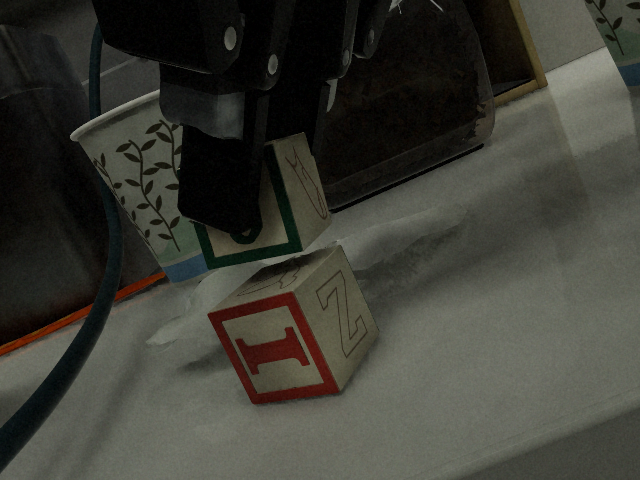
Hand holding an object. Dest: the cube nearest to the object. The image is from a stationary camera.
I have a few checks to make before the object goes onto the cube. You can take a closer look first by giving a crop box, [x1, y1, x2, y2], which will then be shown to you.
[170, 150, 410, 390]
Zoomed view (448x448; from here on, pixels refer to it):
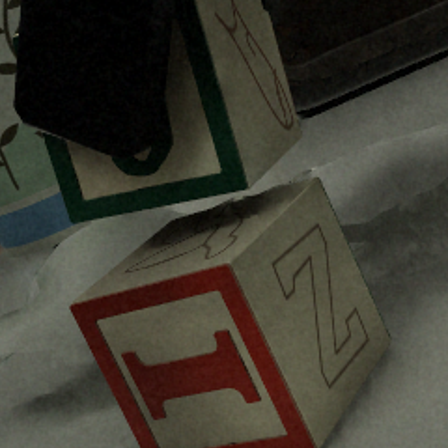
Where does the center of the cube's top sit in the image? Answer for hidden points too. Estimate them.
[196, 237]
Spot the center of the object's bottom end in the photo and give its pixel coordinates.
[193, 179]
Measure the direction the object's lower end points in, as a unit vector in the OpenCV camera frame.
[0.26, 0.94, 0.20]
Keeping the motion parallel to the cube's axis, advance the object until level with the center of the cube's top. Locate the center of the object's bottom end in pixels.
[208, 211]
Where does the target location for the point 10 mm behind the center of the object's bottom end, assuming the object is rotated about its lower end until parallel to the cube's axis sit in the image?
[166, 122]
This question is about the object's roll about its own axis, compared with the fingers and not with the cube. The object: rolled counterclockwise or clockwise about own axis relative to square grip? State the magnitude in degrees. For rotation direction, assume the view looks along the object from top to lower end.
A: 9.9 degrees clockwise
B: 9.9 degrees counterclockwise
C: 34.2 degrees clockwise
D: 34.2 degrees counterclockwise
B
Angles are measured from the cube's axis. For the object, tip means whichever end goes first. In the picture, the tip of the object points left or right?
left
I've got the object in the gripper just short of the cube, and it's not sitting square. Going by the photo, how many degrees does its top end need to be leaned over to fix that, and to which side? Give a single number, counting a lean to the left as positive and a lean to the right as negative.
8.6°
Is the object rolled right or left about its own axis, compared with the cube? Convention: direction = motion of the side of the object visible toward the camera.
Right
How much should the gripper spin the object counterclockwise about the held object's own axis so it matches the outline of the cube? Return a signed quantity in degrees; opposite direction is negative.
-11.1
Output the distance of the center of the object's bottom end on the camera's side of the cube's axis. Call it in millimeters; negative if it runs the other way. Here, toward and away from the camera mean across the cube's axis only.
-13
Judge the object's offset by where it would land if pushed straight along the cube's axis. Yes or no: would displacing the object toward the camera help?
Yes
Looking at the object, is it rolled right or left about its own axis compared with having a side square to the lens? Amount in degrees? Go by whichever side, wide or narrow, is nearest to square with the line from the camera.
Left, 24.2 degrees
